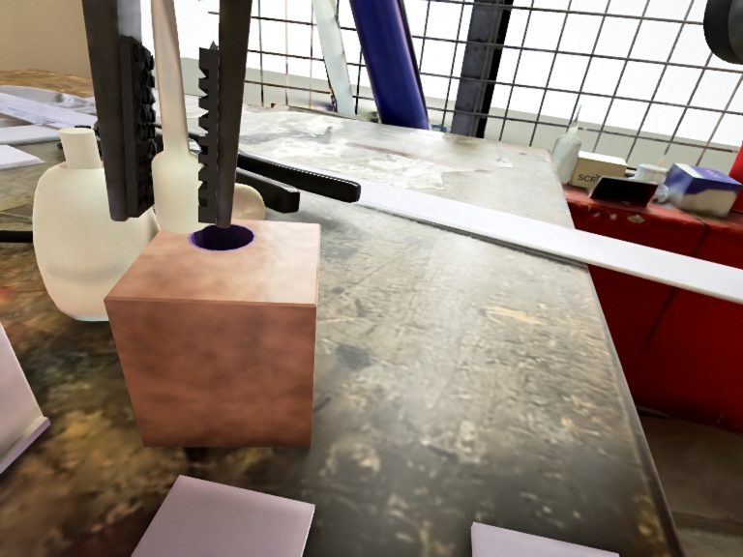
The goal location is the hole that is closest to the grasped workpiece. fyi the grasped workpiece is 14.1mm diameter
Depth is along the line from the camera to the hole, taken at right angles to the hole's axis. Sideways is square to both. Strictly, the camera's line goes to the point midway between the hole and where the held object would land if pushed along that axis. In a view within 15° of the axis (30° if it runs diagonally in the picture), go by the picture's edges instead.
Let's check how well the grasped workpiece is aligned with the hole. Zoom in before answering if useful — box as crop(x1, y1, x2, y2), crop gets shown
crop(0, 0, 430, 430)
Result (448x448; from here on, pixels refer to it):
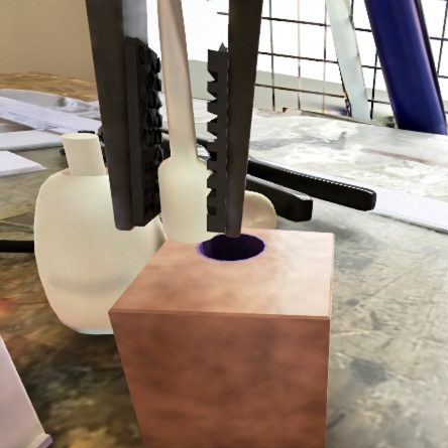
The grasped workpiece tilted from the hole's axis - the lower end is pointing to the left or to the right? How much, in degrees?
2° left
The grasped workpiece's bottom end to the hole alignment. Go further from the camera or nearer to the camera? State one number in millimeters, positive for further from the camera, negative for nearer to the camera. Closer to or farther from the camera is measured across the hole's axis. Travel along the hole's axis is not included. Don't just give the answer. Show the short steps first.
Lower end at (191, 226), hole at (232, 246)
Gap along the axis ≈ 11.4 mm
Pushed straight in, it lands at (197, 263)
Its miss has a component of 14.4 px nearer to the camera
Scale that way ≈ 1.52 px/mm
Offset = 14.4 / 1.52 = 9.5 mm
Final answer: 9.5
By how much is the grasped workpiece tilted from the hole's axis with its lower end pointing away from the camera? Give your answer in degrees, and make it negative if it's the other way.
15
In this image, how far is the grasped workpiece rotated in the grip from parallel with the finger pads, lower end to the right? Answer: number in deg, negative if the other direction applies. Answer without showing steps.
1
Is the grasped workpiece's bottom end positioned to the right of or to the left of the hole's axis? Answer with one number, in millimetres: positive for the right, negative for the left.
-10.3
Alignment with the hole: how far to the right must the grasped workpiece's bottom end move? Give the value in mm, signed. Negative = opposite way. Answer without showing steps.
10.3
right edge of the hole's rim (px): (264, 244)
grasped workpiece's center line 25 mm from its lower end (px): (183, 140)
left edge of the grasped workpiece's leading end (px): (162, 226)
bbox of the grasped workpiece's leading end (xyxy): [162, 210, 220, 243]
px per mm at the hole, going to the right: 3.4
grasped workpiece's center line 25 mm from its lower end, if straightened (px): (178, 130)
